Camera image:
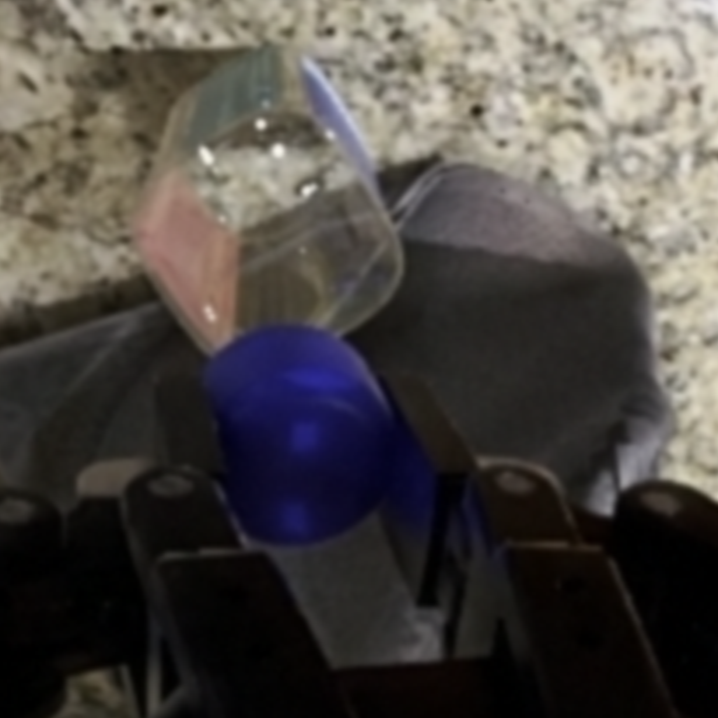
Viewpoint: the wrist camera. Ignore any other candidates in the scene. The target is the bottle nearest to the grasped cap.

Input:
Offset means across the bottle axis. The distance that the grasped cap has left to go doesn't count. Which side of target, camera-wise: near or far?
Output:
Near.

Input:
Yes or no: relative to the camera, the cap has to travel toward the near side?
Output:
No
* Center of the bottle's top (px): [267, 319]
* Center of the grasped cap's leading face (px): [282, 412]
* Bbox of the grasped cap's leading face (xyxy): [187, 323, 374, 495]
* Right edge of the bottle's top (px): [326, 320]
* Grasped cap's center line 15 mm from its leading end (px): [298, 456]
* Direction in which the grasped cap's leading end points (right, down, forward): [-0.07, -0.42, 0.91]
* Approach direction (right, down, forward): [0.10, -0.45, 0.89]
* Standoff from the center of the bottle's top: 6.2 cm
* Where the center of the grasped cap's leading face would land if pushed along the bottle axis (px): [280, 276]
